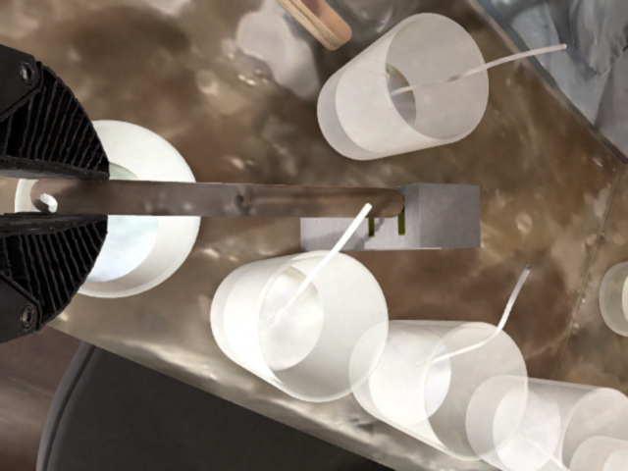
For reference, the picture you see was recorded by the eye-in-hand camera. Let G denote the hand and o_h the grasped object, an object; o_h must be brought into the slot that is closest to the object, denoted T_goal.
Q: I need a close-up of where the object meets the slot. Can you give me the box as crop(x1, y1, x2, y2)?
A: crop(310, 150, 440, 280)
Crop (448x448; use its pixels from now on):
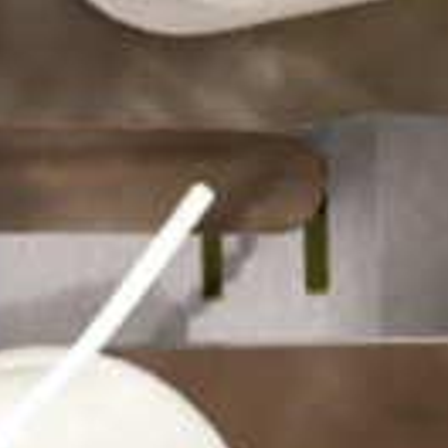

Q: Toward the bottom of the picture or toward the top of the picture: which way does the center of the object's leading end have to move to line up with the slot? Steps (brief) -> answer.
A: Leading end at (322, 183), slot at (315, 226)
Gap along the axis ≈ 1.4 mm
Pushed straight in, it lands at (333, 183)
Its miss has a component of 43.0 px toward the top of the picture
Scale that way ≈ 9.44 px/mm
Offset = 43.0 / 9.44 = 4.6 mm
Answer: down

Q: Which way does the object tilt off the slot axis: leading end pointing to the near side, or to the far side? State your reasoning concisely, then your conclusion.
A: Leading end at (322, 183)
30 mm back along its center line: (57, 177)
If it were straight, that would be at (67, 175)
The difference has a component of 10.0 px to the far side
At about 4.5 px/mm, that's 10.0 / 4.5 = 2.2 mm
Its back end leans asin(2.2 / 30) = 4° that way, so its leading end points to the near side
Answer: near side

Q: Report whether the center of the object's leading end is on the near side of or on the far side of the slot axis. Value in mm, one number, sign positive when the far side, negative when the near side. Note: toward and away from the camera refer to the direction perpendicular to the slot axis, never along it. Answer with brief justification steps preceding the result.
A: Leading end at (322, 183), slot at (315, 226)
Gap along the axis ≈ 1.4 mm
Pushed straight in, it lands at (333, 183)
Its miss has a component of 16.8 px to the near side
Scale that way ≈ 5.27 px/mm
Offset = 16.8 / 5.27 = 3.2 mm
Answer: -3.2

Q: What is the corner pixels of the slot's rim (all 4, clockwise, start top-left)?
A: (303, 166), (325, 162), (327, 286), (305, 288)

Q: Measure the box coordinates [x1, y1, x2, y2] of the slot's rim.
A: [303, 162, 327, 288]

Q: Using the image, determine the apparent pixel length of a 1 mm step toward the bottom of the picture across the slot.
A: 9.4

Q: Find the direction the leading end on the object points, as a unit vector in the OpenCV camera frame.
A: [0.93, 0.00, 0.36]

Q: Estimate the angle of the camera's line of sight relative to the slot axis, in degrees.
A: 57

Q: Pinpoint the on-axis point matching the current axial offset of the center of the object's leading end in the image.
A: (304, 225)

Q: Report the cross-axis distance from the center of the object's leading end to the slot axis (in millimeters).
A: 5.6
